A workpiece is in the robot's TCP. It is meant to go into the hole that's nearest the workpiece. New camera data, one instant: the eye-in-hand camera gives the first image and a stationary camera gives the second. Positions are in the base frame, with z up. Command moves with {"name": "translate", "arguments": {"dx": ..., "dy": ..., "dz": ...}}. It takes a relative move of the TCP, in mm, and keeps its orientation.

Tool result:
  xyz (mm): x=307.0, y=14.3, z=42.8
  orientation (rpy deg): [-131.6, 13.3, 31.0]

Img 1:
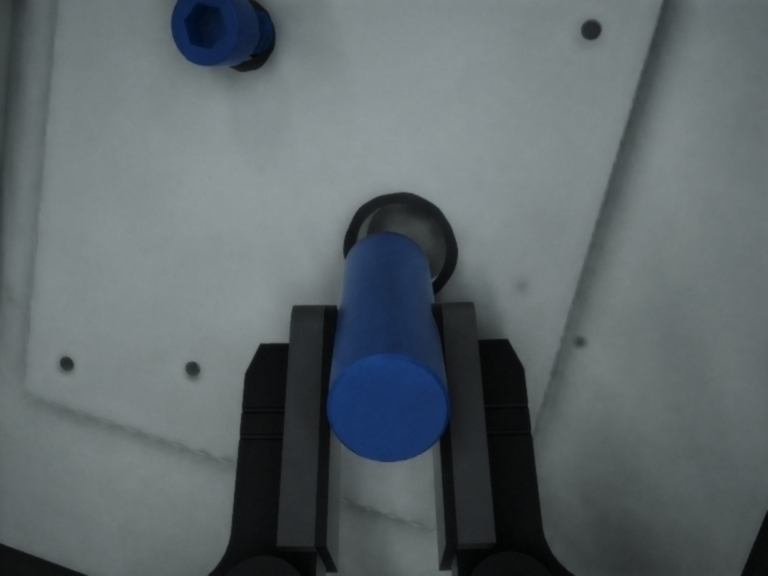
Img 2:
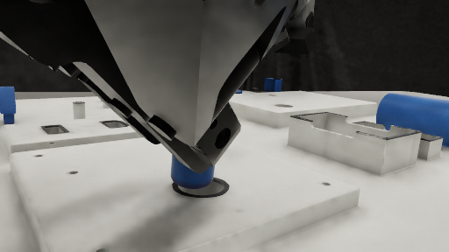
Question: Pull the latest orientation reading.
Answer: [-131.6, 13.3, 31.0]

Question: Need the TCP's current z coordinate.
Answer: 42.8 mm
